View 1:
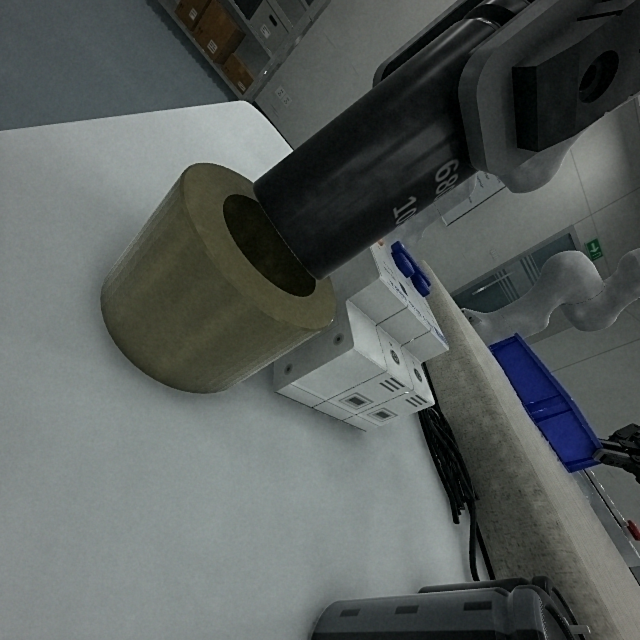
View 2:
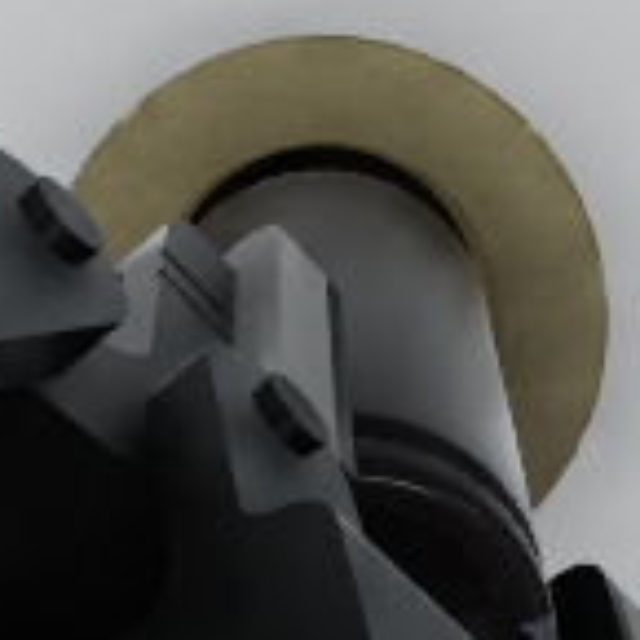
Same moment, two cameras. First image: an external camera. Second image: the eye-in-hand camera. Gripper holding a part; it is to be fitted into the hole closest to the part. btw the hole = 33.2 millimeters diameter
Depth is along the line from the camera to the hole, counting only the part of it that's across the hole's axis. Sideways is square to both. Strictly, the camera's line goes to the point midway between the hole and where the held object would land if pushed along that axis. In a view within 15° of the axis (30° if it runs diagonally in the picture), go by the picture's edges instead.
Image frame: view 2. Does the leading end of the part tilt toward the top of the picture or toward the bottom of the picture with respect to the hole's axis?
Up

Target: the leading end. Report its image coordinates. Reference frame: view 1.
(286, 236)

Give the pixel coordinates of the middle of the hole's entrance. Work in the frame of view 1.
(275, 245)

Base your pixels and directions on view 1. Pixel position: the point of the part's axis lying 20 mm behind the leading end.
(348, 190)

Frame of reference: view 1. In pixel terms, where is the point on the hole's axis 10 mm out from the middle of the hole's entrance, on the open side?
(301, 222)

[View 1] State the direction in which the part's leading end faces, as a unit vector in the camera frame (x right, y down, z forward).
[-0.82, 0.55, 0.15]

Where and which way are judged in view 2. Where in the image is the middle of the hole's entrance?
(323, 320)

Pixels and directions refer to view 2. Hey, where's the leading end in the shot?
(321, 322)

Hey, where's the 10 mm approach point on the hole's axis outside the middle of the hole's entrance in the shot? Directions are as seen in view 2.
(324, 327)

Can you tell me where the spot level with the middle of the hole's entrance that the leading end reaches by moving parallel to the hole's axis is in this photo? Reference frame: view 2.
(321, 320)

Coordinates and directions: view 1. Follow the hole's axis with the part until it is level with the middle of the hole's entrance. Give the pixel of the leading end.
(275, 246)
